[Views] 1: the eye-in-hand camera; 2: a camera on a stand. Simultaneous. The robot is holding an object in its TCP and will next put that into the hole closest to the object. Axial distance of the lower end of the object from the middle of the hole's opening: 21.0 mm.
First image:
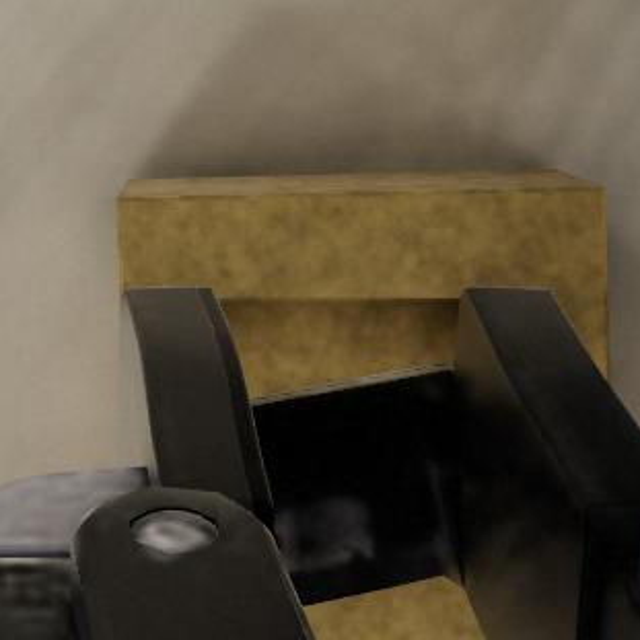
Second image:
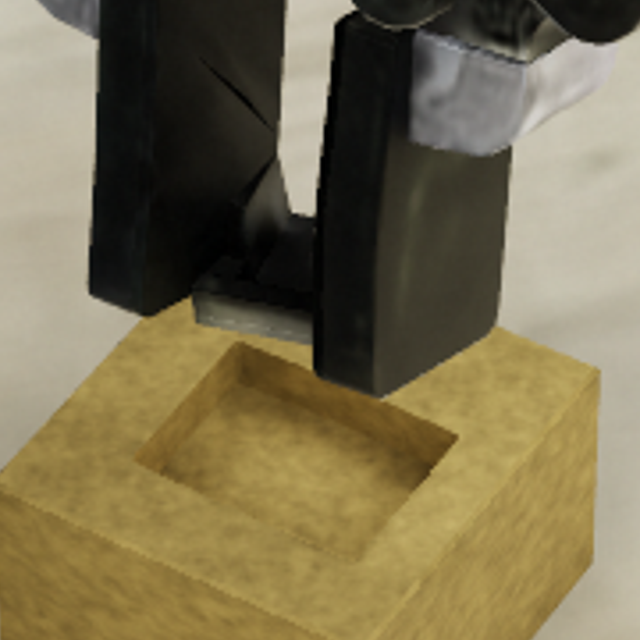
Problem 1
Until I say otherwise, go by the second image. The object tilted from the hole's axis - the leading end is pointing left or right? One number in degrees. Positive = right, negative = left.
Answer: +6.7

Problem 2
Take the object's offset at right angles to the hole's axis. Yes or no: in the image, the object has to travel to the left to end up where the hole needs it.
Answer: Yes

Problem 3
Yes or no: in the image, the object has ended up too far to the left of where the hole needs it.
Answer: No

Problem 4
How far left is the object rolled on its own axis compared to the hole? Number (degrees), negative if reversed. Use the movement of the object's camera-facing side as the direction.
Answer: -9.7

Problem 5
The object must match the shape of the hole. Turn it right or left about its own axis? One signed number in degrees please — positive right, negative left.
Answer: -9.7

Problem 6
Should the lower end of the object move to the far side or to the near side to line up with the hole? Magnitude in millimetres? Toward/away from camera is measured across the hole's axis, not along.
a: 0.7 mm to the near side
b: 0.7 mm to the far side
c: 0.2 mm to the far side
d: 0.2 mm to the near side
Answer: a

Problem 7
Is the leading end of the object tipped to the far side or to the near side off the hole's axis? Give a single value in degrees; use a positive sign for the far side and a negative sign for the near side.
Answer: -3.2

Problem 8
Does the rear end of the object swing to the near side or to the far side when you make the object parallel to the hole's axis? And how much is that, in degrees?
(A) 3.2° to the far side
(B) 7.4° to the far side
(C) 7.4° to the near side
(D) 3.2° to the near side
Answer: D

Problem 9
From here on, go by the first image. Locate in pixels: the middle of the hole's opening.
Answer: (345, 411)

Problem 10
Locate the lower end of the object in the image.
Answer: (326, 489)

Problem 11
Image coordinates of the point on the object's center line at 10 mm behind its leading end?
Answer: (350, 514)

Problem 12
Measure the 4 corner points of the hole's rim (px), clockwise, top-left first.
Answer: (194, 299), (491, 293), (498, 523), (201, 527)

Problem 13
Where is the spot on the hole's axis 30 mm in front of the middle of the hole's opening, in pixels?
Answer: (370, 476)

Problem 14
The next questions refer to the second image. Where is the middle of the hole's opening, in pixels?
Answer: (294, 448)

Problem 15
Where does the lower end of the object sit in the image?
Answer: (332, 289)

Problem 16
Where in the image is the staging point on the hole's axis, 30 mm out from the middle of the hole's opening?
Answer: (289, 226)

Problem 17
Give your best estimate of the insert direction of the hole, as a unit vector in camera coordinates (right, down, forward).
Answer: [0.05, 0.71, 0.70]

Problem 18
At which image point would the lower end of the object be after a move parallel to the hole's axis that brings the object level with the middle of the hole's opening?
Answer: (334, 442)

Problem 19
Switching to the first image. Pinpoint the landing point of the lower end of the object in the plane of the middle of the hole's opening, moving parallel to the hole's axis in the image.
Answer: (313, 442)
